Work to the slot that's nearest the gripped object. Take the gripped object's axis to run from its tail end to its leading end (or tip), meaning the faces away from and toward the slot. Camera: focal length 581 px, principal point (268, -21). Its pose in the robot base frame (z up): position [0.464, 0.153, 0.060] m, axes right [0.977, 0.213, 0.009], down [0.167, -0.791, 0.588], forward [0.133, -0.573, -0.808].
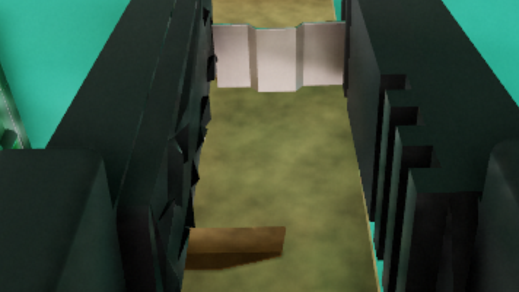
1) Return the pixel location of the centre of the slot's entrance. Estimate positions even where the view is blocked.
(209, 248)
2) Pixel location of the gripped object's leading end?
(282, 82)
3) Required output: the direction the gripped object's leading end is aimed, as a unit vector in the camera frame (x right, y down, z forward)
[0.02, 0.81, 0.59]
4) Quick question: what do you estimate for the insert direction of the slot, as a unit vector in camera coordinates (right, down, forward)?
[0.02, 0.81, 0.59]
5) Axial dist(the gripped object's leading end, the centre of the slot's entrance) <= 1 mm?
No
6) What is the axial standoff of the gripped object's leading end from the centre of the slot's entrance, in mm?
18 mm
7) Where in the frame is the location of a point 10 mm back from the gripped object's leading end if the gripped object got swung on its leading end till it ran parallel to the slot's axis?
(282, 21)
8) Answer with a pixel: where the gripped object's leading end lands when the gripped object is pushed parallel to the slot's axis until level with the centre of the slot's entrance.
(283, 169)
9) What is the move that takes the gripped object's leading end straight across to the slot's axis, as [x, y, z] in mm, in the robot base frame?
[-9.5, -2.2, 11.6]
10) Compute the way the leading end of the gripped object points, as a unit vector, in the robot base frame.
[0.23, -0.97, 0.00]
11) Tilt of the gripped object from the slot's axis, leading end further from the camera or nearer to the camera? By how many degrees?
0°
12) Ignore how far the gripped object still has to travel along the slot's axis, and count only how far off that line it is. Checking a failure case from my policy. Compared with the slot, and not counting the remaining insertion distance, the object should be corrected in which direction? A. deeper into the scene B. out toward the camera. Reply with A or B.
B
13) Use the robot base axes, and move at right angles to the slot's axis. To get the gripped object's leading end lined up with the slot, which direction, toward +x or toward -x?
-x
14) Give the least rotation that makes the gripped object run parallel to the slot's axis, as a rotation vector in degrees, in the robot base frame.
[0, 0, 0]
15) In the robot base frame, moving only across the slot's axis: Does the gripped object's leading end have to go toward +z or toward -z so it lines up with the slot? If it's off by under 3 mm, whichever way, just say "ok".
+z
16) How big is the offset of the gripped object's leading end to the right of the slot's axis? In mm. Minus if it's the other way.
11
